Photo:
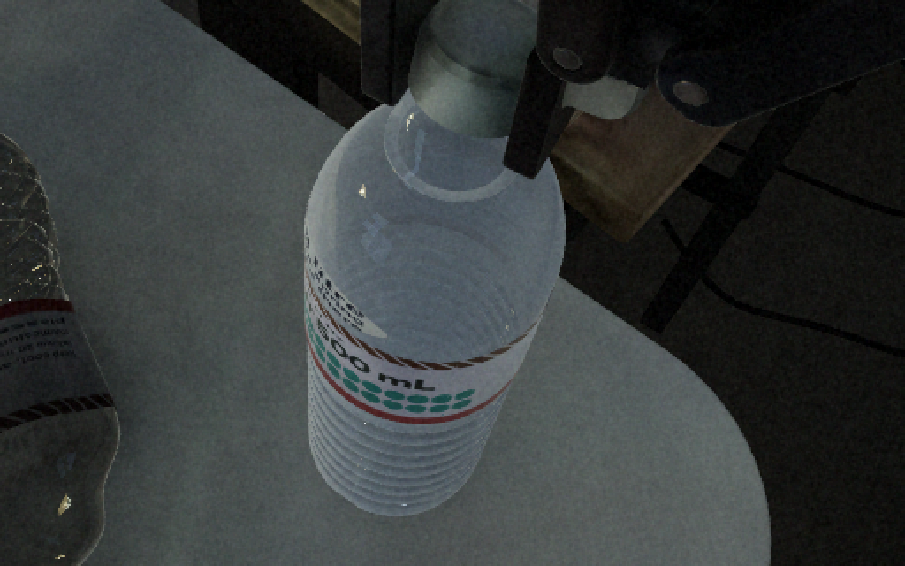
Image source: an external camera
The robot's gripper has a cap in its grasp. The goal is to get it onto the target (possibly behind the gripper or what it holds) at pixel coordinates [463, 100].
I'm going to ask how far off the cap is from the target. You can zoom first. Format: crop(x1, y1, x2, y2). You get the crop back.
crop(360, 0, 580, 220)
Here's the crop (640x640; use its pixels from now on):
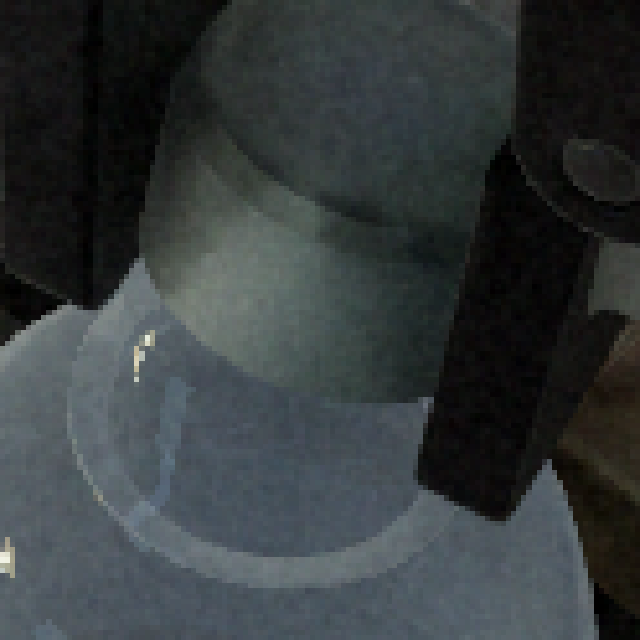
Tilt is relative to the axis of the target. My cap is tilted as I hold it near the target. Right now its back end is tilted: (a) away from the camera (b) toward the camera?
a
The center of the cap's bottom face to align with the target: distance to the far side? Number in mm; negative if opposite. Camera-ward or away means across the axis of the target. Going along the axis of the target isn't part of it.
-1.1
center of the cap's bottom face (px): [333, 255]
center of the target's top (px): [300, 292]
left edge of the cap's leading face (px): [138, 201]
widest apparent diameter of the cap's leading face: 400 px
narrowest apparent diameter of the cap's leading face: 271 px
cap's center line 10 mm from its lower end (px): [370, 143]
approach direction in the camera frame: [-0.12, 0.49, 0.86]
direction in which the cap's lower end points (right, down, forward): [-0.22, 0.57, 0.79]
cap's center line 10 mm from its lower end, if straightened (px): [355, 153]
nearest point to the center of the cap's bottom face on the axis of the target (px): [305, 262]
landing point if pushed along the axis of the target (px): [327, 285]
